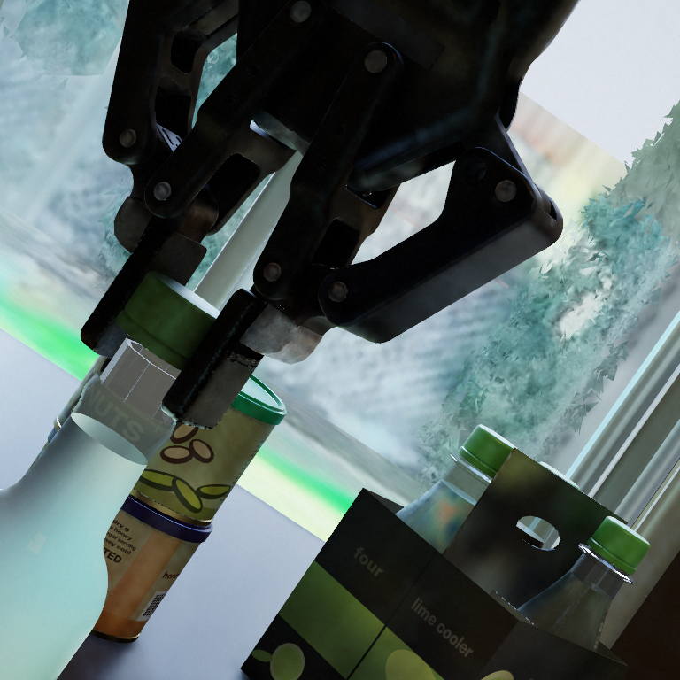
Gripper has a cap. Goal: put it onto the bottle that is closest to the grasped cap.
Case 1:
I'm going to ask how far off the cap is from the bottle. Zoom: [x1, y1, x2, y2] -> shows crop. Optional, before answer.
[60, 290, 210, 440]
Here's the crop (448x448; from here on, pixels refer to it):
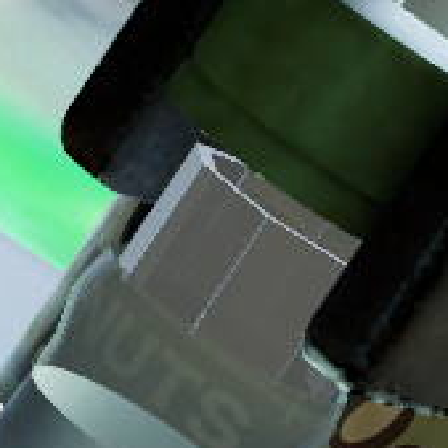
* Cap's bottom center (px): (297, 176)
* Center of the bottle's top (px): (300, 216)
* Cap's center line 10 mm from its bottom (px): (362, 82)
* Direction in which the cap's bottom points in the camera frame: [-0.57, 0.82, 0.07]
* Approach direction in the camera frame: [-0.56, 0.82, 0.08]
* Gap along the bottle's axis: 2.8 mm
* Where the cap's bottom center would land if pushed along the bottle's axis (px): (279, 203)
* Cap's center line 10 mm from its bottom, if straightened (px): (361, 81)
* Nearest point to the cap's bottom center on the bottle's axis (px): (318, 189)
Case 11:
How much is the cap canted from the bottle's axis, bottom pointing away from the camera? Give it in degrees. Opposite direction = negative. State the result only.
-1
